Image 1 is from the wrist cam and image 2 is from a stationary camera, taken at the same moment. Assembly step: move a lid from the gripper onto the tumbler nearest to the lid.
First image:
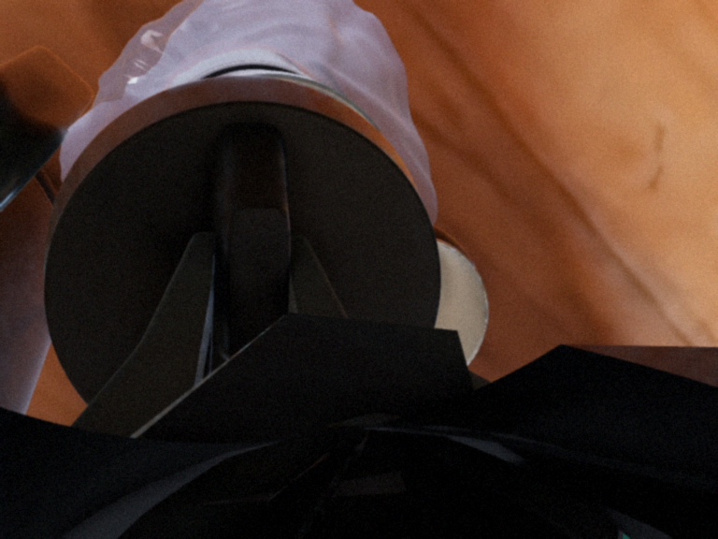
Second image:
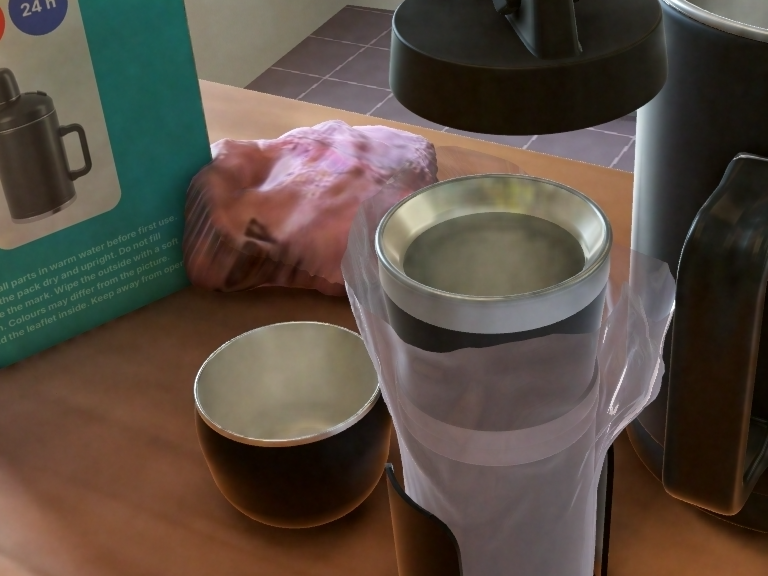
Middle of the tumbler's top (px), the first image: (271, 213)
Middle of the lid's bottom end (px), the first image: (245, 268)
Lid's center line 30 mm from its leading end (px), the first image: (257, 329)
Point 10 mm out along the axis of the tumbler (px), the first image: (275, 224)
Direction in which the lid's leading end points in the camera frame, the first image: [-0.19, -0.34, 0.92]
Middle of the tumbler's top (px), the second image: (492, 231)
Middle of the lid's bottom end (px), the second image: (526, 71)
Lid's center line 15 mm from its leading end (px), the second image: (525, 19)
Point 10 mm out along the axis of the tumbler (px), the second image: (491, 202)
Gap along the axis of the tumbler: 50.8 mm
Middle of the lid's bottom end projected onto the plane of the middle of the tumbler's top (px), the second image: (528, 231)
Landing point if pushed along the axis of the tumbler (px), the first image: (231, 201)
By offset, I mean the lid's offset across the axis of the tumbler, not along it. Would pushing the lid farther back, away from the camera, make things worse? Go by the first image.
No
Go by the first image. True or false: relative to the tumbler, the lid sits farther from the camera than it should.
False
